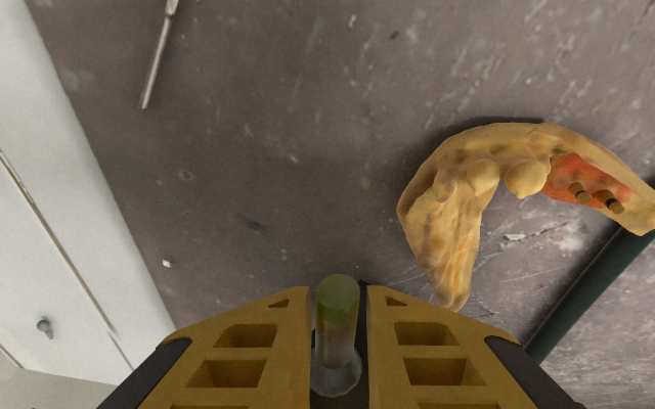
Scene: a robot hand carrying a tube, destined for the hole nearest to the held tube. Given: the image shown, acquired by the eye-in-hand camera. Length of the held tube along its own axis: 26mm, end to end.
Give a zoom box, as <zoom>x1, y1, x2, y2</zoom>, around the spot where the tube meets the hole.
<zoom>270, 259, 420, 409</zoom>
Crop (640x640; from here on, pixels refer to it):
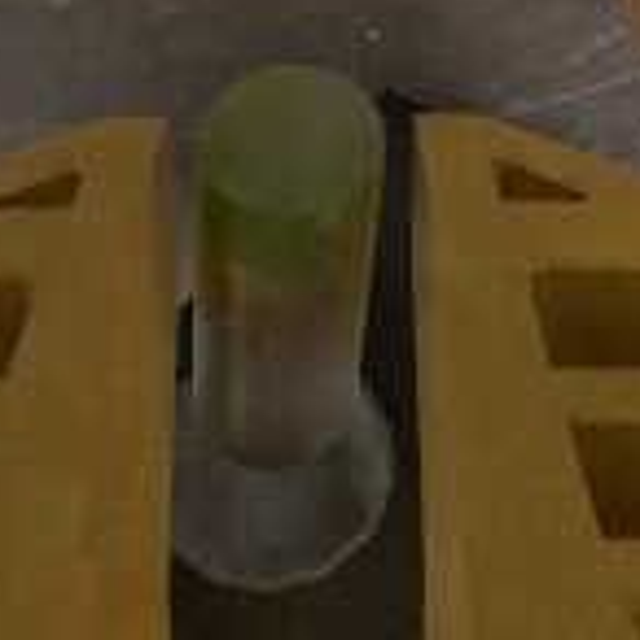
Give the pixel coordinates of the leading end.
[274, 391]
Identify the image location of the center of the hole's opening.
[269, 457]
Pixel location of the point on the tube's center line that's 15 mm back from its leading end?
[281, 257]
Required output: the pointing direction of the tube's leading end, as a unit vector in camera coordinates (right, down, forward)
[-0.02, 0.82, 0.58]
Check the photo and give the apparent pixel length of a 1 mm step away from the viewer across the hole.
13.7
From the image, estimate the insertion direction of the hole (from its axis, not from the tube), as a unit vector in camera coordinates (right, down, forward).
[-0.01, 0.82, 0.58]
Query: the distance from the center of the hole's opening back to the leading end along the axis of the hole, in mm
2.8
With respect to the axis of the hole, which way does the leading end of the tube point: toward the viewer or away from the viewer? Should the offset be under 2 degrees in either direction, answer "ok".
ok
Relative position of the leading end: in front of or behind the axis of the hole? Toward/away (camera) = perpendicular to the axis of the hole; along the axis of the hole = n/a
Behind
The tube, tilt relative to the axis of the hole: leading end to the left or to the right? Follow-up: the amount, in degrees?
0 degrees
